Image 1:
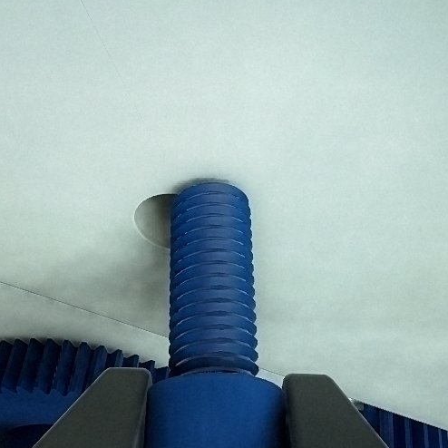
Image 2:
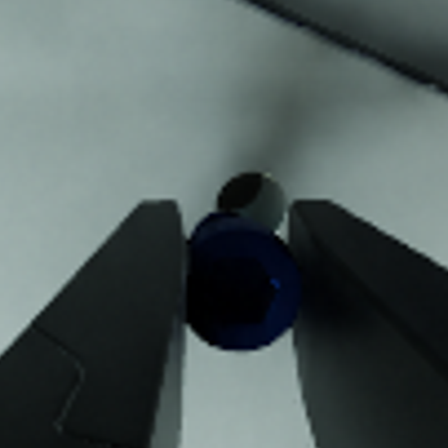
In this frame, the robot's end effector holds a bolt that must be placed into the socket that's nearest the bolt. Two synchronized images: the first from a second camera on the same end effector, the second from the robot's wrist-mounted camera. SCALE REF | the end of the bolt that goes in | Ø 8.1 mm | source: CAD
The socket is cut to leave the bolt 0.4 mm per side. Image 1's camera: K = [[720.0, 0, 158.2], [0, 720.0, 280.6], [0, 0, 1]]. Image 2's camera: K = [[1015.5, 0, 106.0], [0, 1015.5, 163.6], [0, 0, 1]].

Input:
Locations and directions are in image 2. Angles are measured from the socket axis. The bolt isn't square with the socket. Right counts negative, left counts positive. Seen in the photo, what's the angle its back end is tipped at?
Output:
7°
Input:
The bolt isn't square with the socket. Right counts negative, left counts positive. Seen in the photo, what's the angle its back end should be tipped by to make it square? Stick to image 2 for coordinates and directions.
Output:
-7°
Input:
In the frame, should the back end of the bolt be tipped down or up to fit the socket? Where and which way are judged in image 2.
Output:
down
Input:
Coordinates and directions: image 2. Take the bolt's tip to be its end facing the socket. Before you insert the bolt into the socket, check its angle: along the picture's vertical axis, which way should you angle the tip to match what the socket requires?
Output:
Up
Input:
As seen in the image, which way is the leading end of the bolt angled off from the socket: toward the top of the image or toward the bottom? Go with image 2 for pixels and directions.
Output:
bottom
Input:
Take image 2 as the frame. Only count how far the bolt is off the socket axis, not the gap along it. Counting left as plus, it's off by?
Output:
4 mm
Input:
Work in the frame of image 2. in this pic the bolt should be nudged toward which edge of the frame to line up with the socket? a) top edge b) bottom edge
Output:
a
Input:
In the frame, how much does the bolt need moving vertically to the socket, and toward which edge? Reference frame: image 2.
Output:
4 mm, toward the top edge
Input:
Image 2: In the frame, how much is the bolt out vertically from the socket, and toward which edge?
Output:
4 mm, toward the bottom edge
